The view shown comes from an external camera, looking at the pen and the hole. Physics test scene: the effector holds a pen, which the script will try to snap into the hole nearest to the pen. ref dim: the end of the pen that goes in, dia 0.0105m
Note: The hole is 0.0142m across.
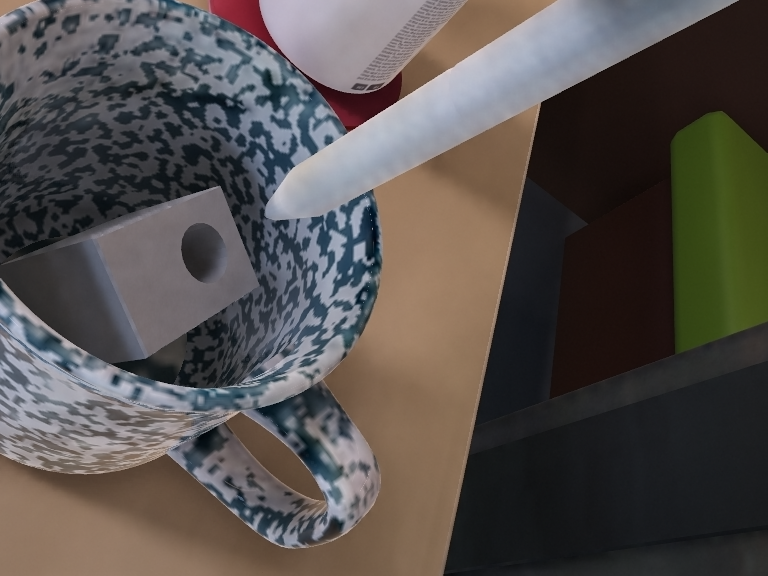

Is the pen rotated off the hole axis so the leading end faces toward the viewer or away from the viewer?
away
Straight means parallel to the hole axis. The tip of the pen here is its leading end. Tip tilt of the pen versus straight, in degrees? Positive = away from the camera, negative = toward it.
+15.4°
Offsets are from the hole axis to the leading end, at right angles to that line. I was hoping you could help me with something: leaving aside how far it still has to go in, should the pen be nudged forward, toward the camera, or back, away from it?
back
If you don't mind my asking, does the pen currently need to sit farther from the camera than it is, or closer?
farther
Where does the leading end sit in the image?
(267, 214)
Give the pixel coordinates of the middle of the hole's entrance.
(205, 253)
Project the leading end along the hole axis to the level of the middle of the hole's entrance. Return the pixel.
(186, 236)
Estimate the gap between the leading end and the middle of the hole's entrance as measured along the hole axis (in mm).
24.3
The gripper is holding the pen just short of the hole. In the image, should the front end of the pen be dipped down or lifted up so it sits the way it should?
up
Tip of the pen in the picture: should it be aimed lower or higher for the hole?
higher
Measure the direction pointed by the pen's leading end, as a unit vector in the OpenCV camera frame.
[-0.63, 0.22, 0.74]
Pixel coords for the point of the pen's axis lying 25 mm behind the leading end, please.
(336, 175)
